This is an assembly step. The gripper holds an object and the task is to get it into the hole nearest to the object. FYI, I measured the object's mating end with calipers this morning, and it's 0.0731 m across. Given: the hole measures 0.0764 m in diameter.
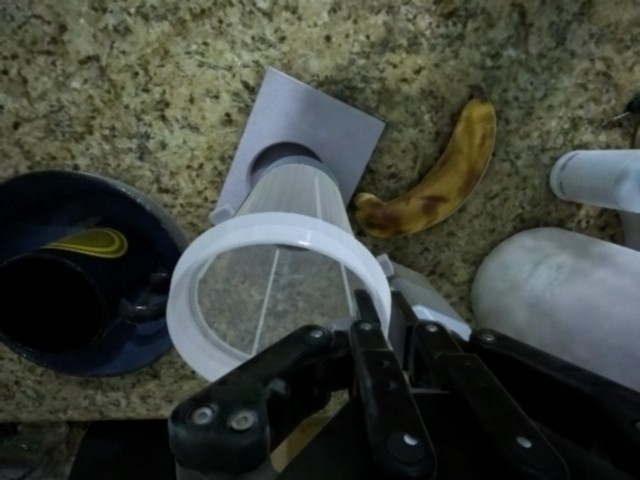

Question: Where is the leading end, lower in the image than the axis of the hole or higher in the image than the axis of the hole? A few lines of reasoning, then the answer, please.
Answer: Leading end at (298, 195), hole at (287, 185)
Gap along the axis ≈ 18.4 mm
Pushed straight in, it lands at (299, 193)
Its miss has a component of 8.4 px down in the image
Scale that way ≈ 1.1 px/mm
Offset = 8.4 / 1.1 = 7.6 mm
Final answer: lower
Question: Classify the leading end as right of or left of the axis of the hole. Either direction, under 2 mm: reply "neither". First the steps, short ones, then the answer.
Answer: Leading end at (298, 195), hole at (287, 185)
Gap along the axis ≈ 18.4 mm
Pushed straight in, it lands at (299, 193)
Its miss has a component of 11.2 px right
Scale that way ≈ 1.1 px/mm
Offset = 11.2 / 1.1 = 10.2 mm
Final answer: right
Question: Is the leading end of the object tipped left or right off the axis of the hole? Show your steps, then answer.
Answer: Leading end at (298, 195)
50 mm back along its center line: (295, 222)
If it were straight, that would be at (297, 204)
The difference has a component of 2.6 px left
At about 1.39 px/mm, that's 2.6 / 1.39 = 1.9 mm
Its tail end leans asin(1.9 / 50) = 2° that way, so its leading end points right
Final answer: right
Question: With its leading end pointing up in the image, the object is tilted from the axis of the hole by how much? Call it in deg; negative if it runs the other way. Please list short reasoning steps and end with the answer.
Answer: Leading end at (298, 195)
50 mm back along its center line: (295, 222)
If it were straight, that would be at (297, 204)
The difference has a component of 18.5 px down in the image
At about 1.37 px/mm, that's 18.5 / 1.37 = 13.5 mm
Its tail end leans asin(13.5 / 50) = 16° that way, so its leading end points up in the image
Final answer: 16
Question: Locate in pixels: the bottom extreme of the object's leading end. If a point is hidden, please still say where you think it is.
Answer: (299, 231)
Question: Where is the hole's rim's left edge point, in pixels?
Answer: (245, 185)
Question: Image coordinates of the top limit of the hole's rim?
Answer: (286, 141)
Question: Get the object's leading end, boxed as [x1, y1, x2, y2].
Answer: [257, 155, 339, 231]
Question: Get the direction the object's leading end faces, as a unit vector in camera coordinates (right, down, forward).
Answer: [0.00, -0.50, 0.87]
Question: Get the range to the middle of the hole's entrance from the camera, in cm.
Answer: 30.7 cm
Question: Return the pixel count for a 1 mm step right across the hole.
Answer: 1.1
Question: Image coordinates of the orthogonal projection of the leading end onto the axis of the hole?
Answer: (286, 186)
